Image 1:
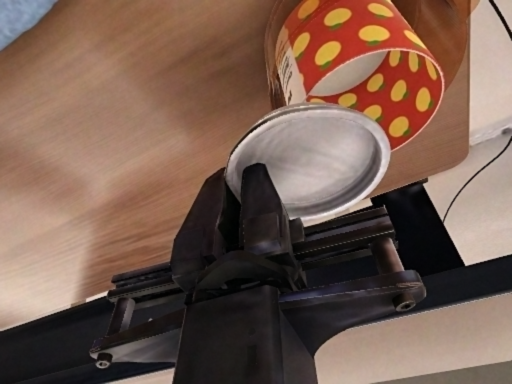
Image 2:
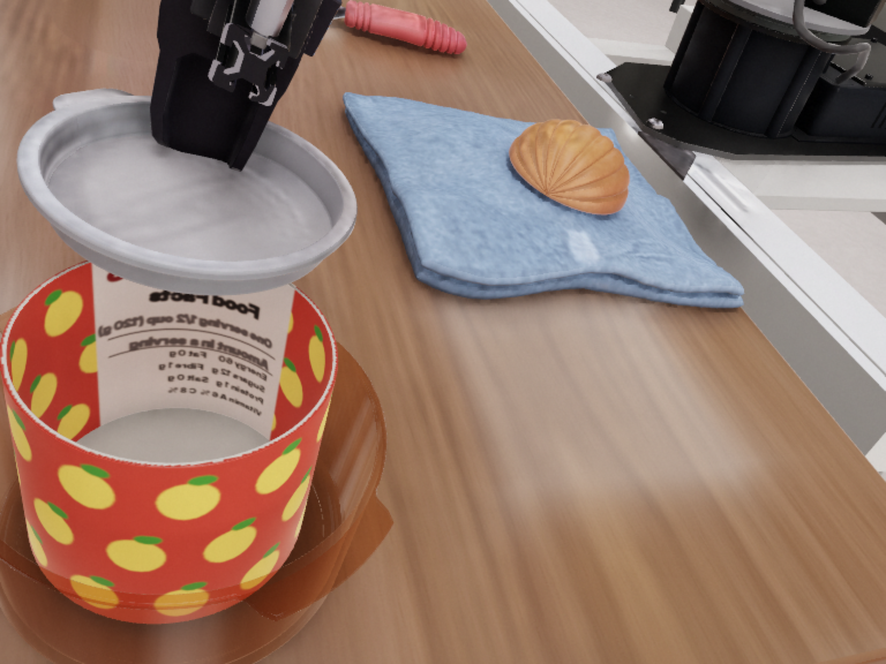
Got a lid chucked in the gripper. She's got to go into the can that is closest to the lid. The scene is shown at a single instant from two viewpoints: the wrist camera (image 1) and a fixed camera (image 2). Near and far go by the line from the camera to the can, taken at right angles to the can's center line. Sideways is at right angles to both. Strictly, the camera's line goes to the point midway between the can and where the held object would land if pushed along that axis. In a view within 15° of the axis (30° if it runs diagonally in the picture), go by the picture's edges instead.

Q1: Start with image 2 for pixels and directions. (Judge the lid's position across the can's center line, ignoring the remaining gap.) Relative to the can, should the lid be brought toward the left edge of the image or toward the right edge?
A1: It should be brought toward the left edge.

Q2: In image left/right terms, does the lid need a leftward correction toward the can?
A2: Yes

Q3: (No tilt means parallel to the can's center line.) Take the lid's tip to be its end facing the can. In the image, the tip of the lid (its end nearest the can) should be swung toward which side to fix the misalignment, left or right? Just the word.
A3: right

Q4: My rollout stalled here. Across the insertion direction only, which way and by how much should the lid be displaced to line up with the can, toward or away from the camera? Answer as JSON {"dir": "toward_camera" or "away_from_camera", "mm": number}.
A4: {"dir": "toward_camera", "mm": 30.0}

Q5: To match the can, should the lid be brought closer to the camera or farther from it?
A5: Closer

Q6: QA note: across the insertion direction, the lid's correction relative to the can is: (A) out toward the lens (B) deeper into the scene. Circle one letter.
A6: A
